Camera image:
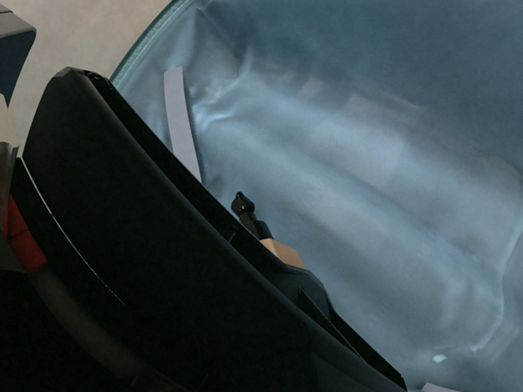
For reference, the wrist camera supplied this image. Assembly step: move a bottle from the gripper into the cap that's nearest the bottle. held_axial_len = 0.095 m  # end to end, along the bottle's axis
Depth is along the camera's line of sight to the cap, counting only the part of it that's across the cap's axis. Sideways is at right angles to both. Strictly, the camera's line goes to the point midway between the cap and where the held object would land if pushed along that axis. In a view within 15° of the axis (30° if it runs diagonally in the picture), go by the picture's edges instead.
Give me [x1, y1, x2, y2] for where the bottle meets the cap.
[190, 160, 290, 260]
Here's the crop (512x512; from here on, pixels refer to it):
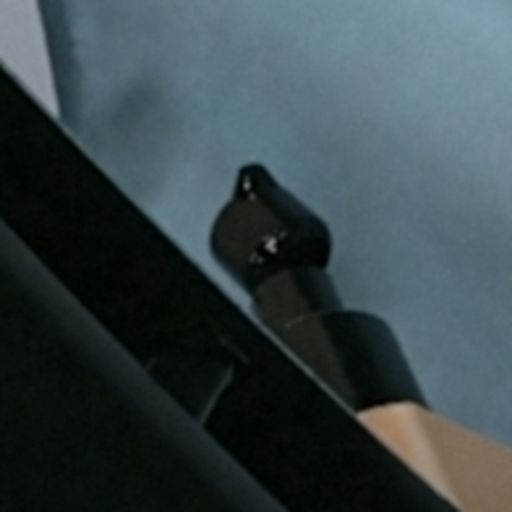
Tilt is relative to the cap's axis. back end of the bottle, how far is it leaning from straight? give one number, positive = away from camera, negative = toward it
-9°
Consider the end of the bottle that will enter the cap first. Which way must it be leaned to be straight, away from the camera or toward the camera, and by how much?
Toward the camera, 9°
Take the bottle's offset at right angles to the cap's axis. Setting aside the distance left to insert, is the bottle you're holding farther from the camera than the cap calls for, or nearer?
Nearer
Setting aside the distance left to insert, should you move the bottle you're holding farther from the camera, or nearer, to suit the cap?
Farther
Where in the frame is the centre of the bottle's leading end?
(292, 298)
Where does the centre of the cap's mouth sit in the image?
(298, 270)
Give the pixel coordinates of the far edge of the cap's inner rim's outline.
(314, 285)
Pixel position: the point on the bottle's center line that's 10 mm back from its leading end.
(317, 358)
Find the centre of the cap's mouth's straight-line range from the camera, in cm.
16.0 cm
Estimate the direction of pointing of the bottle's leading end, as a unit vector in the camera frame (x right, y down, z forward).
[-0.33, -0.65, 0.68]
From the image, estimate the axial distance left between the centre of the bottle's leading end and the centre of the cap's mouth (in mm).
9.6 mm
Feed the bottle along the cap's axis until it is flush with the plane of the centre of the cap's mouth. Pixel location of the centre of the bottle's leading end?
(247, 255)
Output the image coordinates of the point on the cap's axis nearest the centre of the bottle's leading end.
(342, 311)
